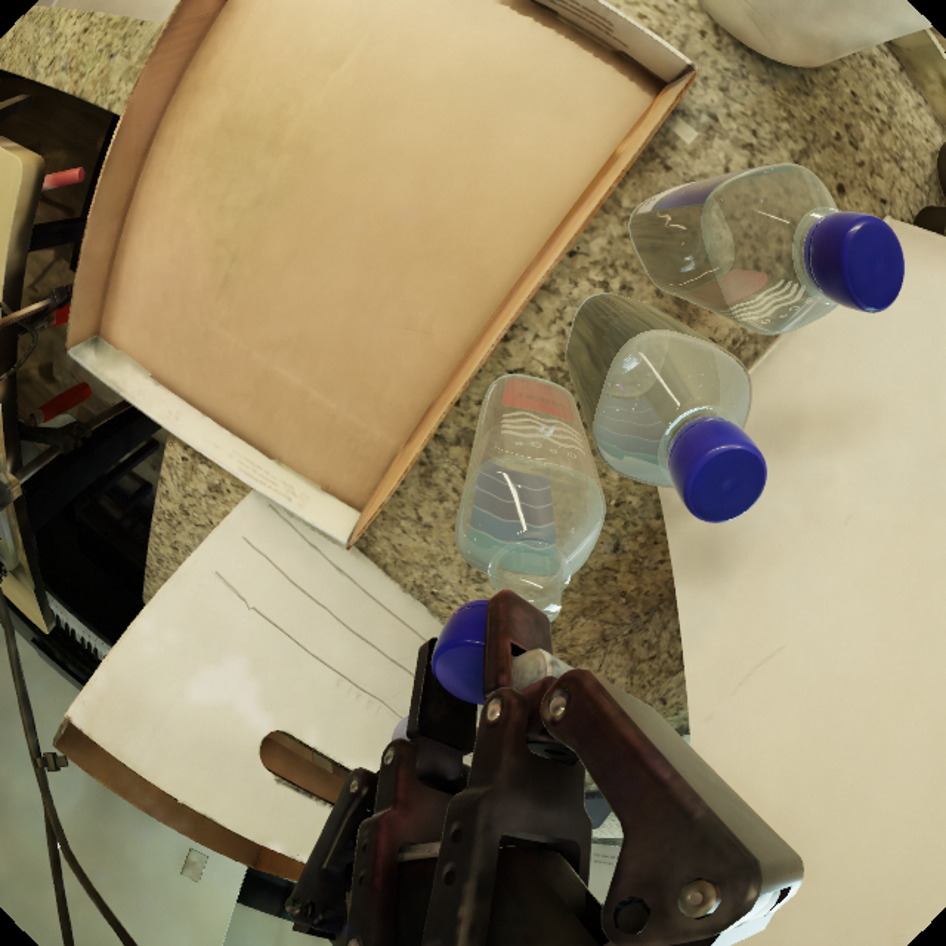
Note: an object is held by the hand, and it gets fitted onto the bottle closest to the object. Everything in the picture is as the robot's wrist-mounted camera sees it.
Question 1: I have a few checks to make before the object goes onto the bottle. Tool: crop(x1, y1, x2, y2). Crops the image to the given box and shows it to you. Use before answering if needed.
crop(330, 510, 570, 750)
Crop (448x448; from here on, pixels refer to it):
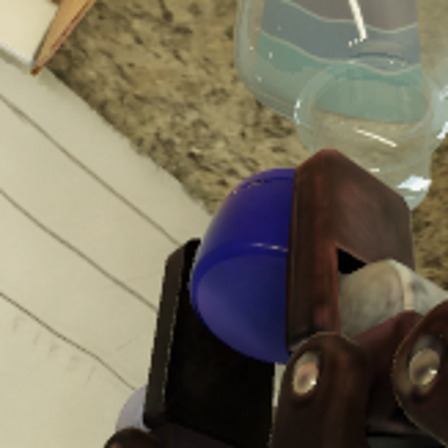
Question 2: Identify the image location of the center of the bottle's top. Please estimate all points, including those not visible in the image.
(371, 183)
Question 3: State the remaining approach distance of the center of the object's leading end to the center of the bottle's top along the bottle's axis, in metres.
0.014 m
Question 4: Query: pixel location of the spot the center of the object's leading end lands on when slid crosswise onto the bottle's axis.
(371, 241)
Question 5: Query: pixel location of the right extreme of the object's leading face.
(377, 237)
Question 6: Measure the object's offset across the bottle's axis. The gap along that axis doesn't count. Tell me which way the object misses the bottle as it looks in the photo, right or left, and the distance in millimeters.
Left, 13 millimeters
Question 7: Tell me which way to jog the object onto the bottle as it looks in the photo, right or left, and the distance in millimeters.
Right, 13 millimeters
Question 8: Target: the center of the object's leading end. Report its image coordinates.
(298, 227)
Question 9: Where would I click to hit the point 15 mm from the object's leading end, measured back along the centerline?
(281, 284)
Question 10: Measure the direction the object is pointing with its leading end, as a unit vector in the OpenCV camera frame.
[0.22, -0.34, 0.91]
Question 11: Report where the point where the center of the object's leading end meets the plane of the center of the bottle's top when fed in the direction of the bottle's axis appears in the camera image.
(303, 170)
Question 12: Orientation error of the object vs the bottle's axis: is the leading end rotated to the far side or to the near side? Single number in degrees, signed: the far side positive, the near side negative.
10
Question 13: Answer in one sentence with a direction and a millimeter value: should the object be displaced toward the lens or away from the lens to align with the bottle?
It should be displaced 3 mm away from the lens.
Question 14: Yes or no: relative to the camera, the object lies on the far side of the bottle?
No
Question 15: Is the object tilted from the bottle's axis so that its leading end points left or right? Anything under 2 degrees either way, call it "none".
Right
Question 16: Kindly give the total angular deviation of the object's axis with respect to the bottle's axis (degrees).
12 degrees
